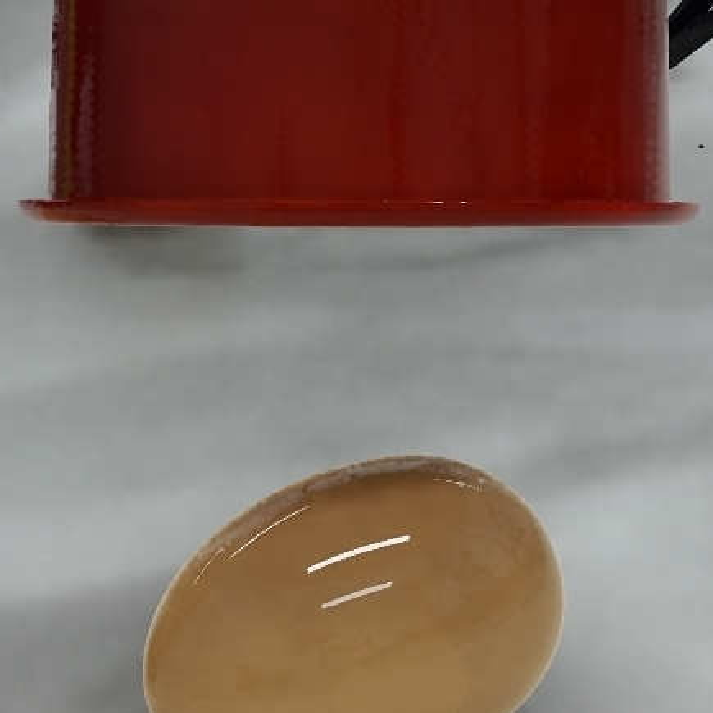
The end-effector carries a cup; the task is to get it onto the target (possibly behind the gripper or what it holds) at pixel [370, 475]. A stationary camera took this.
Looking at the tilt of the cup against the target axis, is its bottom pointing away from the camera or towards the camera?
towards
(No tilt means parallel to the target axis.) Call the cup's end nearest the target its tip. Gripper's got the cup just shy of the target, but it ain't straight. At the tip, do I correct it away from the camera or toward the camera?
Away
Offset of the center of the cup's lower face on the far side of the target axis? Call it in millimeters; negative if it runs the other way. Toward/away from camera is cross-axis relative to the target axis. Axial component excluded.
4.1
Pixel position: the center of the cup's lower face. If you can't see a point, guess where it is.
(357, 226)
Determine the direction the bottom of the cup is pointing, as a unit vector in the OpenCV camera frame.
[-0.01, 0.99, 0.10]
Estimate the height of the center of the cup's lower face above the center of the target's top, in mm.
34.9
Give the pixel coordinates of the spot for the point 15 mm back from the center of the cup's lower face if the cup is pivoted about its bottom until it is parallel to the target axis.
(353, 119)
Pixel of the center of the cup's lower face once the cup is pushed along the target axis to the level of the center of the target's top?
(368, 464)
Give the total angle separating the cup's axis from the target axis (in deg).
16
